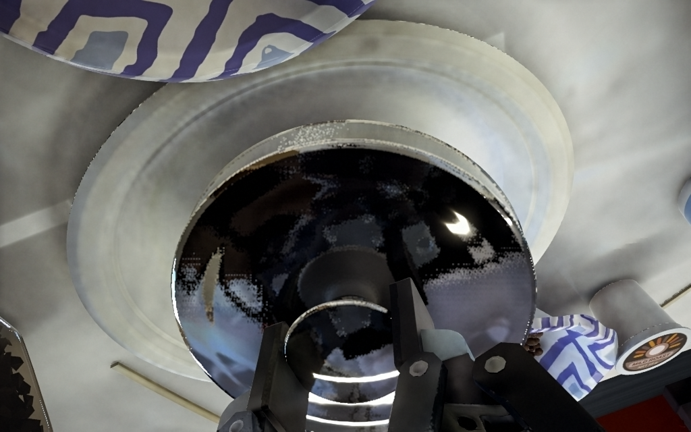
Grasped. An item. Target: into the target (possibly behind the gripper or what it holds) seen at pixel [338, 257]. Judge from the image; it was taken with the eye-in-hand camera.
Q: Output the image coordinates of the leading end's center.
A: [352, 283]
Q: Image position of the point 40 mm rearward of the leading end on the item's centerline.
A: [349, 356]
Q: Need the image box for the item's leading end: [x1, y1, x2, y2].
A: [182, 119, 526, 407]
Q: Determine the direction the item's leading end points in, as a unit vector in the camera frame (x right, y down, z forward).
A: [0.04, -0.47, 0.88]
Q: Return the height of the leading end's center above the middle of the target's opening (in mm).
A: 37.9 mm
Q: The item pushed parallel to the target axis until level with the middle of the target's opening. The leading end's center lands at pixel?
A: [330, 215]
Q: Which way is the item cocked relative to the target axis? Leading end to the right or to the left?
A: right
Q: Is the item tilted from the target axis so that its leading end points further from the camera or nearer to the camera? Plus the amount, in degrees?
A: further, 20 deg
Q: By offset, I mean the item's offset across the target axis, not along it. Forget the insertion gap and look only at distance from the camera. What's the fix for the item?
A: Move it away from the camera.
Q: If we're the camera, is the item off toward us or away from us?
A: toward us
